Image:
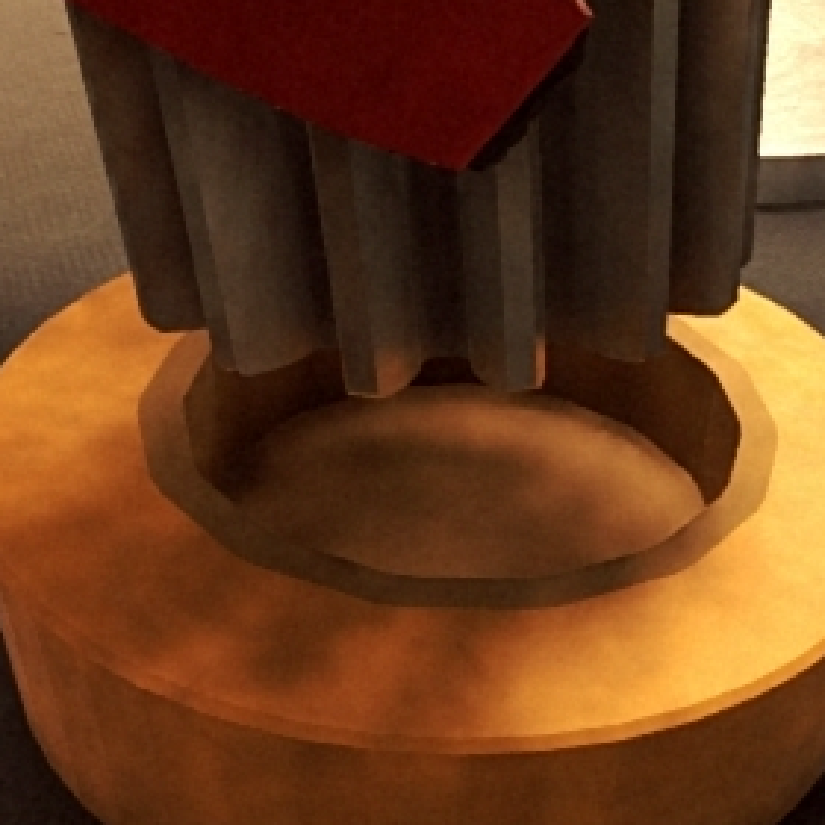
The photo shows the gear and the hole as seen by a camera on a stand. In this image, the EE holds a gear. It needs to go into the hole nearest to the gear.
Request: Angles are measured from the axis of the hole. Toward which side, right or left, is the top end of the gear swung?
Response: left

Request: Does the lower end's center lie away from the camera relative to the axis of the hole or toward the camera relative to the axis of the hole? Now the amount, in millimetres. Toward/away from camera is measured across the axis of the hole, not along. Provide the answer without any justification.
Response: Toward, 3 mm

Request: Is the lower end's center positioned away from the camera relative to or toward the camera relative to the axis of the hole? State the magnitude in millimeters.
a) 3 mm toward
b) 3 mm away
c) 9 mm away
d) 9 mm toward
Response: a

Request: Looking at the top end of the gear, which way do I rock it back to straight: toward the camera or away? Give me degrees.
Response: Toward the camera, 3°
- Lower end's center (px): (452, 255)
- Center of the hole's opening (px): (472, 401)
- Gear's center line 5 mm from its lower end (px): (447, 185)
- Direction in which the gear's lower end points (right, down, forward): [-0.03, 0.82, 0.57]
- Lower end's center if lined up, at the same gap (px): (479, 239)
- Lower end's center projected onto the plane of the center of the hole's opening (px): (448, 420)
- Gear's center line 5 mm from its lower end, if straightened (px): (454, 187)
